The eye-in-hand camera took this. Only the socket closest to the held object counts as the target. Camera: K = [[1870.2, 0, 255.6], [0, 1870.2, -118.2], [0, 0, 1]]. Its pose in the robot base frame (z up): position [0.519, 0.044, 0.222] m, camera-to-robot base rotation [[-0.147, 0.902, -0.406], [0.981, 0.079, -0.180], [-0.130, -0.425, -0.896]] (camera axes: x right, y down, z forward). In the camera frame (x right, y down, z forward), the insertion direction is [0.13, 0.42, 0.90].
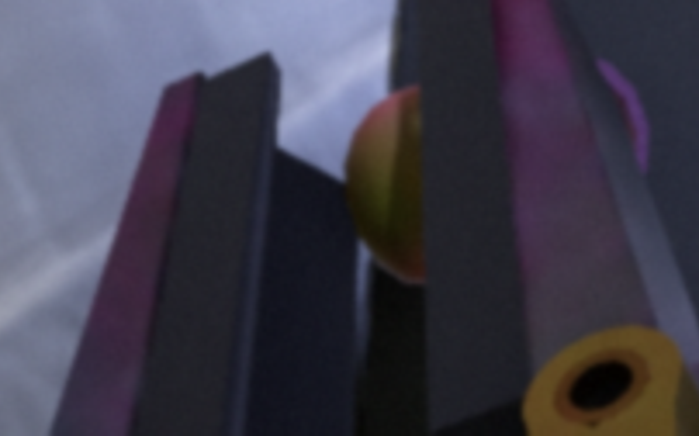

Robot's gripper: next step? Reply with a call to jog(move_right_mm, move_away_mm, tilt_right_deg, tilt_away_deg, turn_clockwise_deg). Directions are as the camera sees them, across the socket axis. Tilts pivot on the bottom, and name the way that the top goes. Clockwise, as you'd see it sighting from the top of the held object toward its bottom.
jog(13.2, 8.5, 5, 2, 0)
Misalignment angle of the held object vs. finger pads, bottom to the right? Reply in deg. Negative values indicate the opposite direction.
-11
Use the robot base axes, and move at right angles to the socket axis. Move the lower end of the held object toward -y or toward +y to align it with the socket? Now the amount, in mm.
11.9 mm +y
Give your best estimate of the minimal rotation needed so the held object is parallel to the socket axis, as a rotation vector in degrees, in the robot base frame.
[-4, -3, 0]
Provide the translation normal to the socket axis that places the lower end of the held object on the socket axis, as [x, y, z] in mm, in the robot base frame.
[-10.3, 11.9, 0.0]
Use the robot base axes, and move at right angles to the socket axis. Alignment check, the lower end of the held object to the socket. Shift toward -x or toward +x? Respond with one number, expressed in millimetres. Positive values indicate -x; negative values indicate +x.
+10.3
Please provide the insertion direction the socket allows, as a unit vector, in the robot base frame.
[0.00, 0.00, -1.00]
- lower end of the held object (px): (432, 186)
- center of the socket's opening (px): (555, 156)
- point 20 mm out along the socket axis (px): (558, 99)
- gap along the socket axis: 18.9 mm
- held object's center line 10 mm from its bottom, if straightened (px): (428, 158)
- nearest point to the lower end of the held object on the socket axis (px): (557, 103)
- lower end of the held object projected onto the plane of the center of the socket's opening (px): (440, 234)
